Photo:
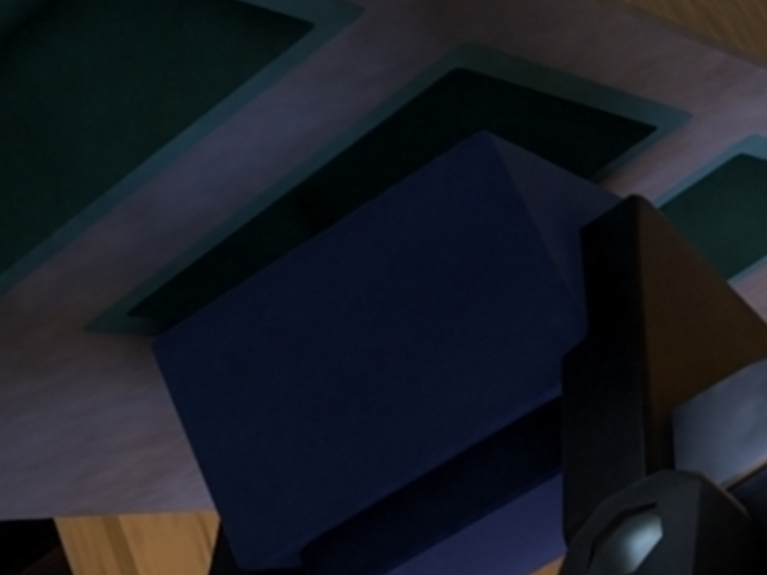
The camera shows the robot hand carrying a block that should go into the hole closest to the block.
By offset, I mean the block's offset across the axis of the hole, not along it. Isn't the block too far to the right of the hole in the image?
No
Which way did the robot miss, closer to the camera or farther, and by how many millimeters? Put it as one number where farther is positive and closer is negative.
+6 mm
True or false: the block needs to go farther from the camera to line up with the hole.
False
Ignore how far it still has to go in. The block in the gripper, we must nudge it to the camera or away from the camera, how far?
To the camera, 6 mm.
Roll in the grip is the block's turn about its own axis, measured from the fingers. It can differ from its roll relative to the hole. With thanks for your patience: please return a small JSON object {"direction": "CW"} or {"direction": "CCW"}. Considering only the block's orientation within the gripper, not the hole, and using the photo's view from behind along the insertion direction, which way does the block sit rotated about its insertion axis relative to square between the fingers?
{"direction": "CW"}
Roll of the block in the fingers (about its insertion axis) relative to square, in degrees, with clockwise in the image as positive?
6°
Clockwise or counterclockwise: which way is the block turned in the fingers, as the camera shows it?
clockwise
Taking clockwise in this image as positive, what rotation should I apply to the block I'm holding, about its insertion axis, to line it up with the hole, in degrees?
-7°
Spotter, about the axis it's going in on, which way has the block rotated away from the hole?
Clockwise
